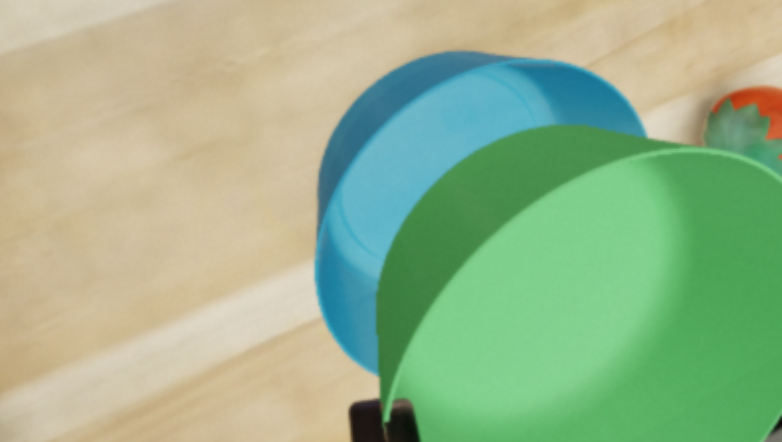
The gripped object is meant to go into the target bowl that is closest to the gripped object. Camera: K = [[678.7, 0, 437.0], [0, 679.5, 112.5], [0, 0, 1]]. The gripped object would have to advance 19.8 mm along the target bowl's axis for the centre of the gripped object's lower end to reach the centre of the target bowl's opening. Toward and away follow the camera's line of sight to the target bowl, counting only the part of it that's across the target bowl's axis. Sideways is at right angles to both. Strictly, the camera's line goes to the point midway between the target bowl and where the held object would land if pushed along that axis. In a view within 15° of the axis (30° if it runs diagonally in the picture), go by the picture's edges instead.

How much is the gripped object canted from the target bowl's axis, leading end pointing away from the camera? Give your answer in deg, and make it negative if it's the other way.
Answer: 3
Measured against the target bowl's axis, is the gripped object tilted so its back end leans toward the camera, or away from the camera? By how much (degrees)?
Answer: Toward, 3°
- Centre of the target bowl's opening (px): (499, 237)
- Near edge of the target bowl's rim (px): (395, 117)
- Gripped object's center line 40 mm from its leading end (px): (608, 363)
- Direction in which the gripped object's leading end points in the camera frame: [-0.35, -0.33, 0.88]
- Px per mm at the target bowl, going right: 3.1
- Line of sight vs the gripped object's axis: 44°
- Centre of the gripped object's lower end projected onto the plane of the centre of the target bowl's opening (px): (500, 239)
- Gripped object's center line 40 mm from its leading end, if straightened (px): (612, 368)
